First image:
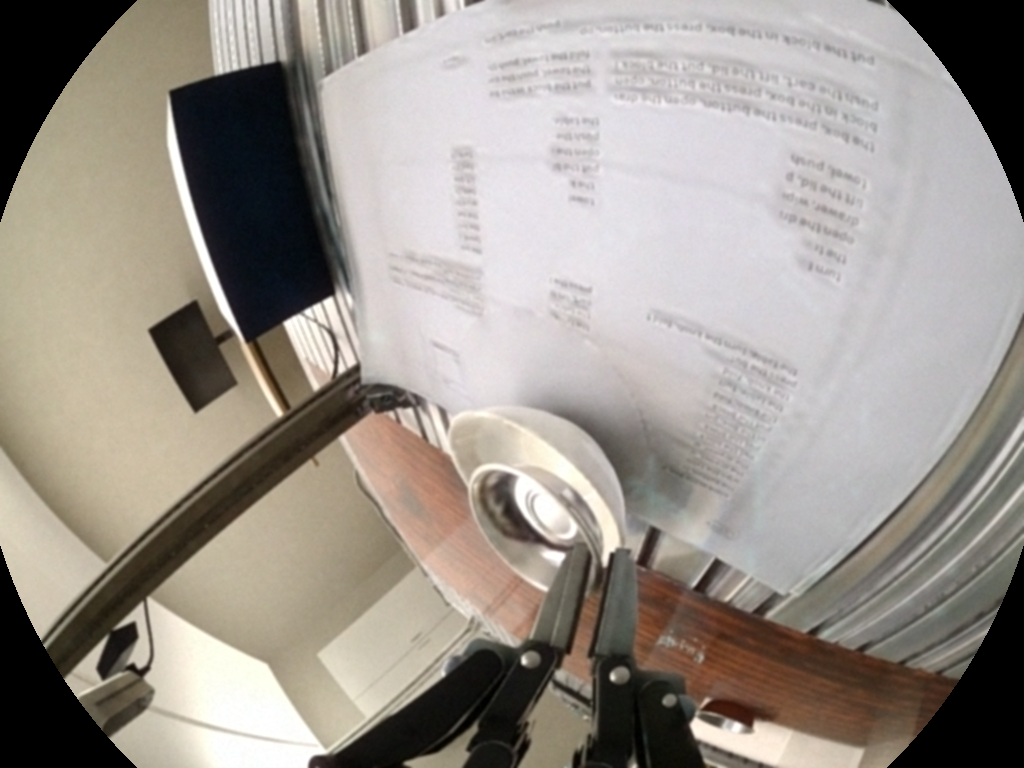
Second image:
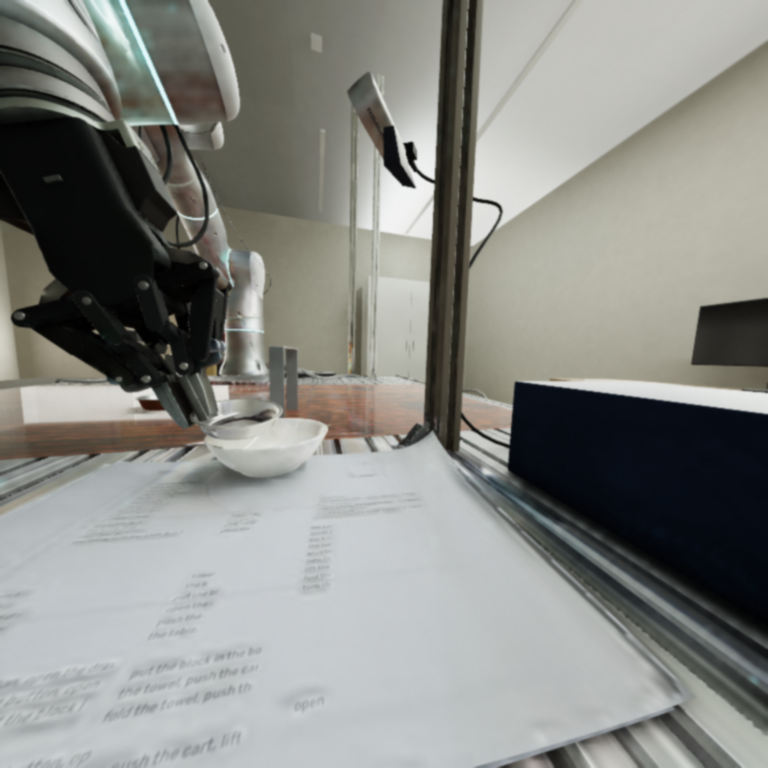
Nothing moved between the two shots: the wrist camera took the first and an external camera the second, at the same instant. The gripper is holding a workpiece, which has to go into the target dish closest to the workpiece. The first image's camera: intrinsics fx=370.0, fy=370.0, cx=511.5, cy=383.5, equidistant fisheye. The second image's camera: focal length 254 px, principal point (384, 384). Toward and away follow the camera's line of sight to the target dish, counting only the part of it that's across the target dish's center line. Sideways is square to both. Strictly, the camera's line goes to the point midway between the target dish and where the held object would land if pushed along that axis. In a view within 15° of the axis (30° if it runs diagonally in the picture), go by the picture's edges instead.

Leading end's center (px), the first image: (553, 514)
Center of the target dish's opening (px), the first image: (525, 499)
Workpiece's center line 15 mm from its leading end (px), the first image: (528, 537)
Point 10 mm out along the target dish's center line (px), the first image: (512, 514)
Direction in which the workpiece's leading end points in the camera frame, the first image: [0.68, -0.37, 0.64]
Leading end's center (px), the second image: (240, 428)
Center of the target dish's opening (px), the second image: (271, 430)
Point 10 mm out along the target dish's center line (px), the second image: (271, 420)
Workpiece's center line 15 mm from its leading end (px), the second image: (239, 411)
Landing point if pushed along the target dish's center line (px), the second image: (240, 437)
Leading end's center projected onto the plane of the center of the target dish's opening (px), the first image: (564, 501)
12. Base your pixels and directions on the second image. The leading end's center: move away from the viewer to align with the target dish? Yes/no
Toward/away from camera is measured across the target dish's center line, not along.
Yes
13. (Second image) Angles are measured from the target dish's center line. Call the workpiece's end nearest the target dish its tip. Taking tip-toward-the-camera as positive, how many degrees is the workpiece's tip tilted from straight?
-10 degrees
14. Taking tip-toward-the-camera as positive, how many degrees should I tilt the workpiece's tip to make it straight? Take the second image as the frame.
10 degrees
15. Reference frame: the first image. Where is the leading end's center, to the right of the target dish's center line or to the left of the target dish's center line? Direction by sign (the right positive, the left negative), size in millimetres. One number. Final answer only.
13
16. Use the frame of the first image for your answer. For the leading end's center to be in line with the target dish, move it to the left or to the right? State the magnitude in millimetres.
Left, 13 mm
